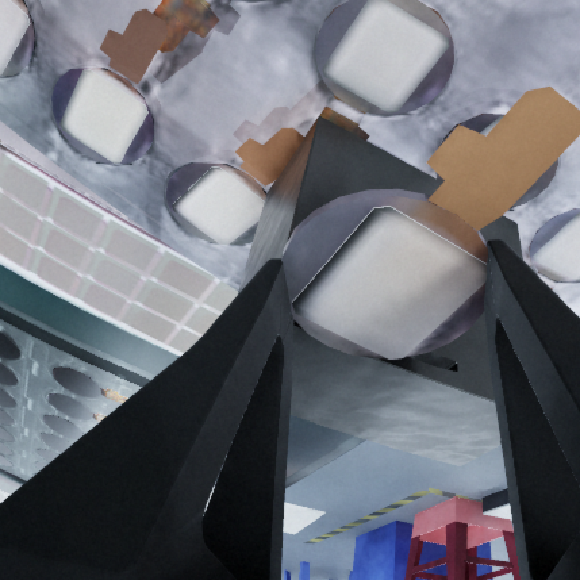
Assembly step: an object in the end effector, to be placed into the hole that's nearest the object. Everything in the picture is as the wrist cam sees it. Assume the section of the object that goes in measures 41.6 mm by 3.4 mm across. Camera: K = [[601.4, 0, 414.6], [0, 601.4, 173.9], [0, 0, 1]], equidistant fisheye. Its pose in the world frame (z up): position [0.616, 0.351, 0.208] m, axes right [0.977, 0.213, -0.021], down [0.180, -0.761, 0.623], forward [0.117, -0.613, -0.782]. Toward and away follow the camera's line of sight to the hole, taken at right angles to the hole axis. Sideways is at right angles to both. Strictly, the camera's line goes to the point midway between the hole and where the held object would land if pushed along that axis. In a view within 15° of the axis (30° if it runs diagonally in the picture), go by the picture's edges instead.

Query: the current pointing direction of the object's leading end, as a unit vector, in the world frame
[-0.39, -0.91, 0.12]
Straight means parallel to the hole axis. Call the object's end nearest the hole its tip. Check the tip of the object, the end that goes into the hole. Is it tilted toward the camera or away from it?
Toward the camera
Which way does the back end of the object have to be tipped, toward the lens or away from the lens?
Toward the lens
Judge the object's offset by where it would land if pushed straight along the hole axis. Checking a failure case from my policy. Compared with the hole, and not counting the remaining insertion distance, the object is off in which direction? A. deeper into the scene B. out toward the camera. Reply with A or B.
B
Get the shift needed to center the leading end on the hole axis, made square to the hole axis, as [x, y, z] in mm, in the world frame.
[16.4, -6.5, -12.0]
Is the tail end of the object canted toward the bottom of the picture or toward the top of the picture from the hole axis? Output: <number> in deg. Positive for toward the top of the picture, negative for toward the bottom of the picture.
3
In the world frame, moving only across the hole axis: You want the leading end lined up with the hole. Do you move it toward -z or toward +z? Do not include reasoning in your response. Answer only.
-z
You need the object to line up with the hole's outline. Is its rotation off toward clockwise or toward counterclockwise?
It's off toward clockwise.
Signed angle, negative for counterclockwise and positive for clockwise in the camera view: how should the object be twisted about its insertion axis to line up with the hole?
-2°
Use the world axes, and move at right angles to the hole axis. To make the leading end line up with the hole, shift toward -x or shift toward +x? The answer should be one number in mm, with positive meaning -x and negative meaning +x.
-16
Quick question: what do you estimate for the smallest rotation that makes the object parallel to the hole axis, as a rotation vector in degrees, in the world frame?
[7, -3, 2]
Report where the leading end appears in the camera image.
(331,343)
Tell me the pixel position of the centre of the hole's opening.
(388,341)
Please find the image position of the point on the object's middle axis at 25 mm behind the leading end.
(398,271)
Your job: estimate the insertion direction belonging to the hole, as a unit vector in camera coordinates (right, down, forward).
[-0.56, 0.64, 0.53]
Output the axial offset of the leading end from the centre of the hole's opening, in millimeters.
7
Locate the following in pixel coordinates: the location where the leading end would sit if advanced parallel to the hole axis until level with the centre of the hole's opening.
(317,357)
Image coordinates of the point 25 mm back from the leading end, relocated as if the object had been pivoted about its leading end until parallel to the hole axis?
(395,281)
